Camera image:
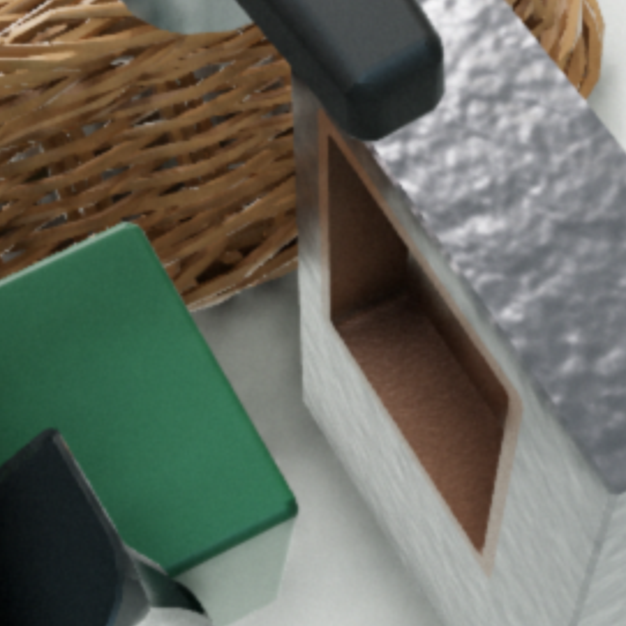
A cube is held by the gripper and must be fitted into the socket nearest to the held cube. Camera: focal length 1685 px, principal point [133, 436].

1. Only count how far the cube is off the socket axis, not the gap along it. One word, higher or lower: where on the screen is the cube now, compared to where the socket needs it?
higher
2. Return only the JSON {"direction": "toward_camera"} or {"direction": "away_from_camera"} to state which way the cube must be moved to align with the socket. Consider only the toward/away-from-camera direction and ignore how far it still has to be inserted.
{"direction": "away_from_camera"}
